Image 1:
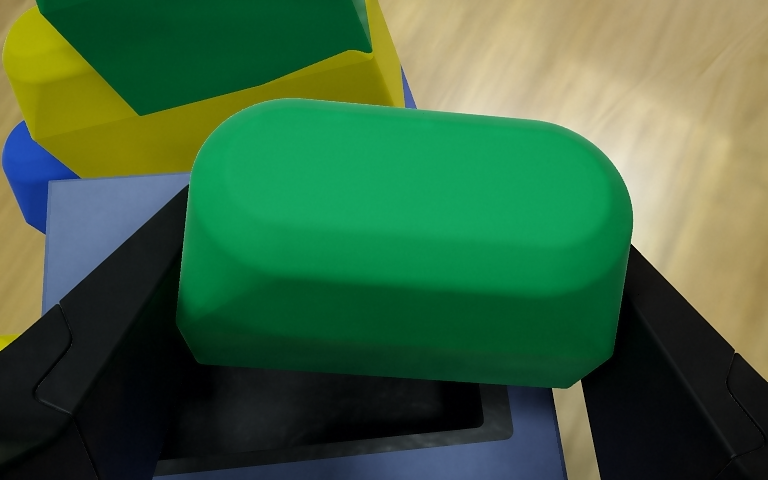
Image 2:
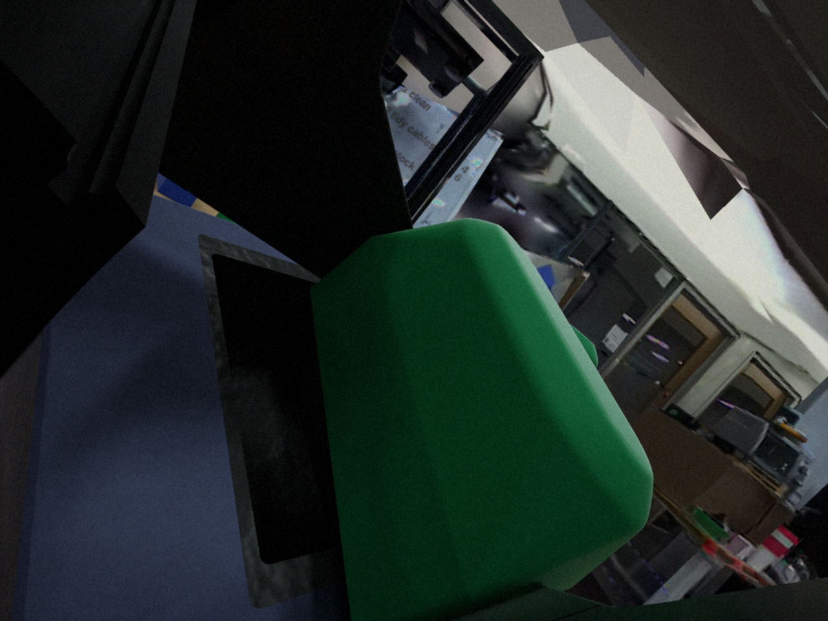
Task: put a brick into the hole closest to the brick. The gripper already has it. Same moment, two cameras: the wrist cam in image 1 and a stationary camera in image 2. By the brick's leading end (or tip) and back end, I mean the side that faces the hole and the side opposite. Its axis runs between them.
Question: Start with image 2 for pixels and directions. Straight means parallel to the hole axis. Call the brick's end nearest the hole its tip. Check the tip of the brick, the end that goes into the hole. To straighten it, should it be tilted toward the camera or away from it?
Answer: Away from it
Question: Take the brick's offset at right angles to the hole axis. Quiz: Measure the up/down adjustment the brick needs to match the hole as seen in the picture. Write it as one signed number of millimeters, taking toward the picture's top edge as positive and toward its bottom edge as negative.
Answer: +19.0 mm
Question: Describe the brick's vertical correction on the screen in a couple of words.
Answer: Move it up
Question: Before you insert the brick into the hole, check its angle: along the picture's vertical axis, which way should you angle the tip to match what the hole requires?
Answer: Down
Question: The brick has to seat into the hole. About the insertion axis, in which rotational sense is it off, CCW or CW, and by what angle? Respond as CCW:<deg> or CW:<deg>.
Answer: CW:9
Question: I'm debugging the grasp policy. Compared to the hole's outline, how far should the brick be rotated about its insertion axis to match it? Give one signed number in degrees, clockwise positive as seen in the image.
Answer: -9°
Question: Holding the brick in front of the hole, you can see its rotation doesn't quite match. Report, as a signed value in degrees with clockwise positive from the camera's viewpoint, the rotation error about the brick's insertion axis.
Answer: +9 degrees
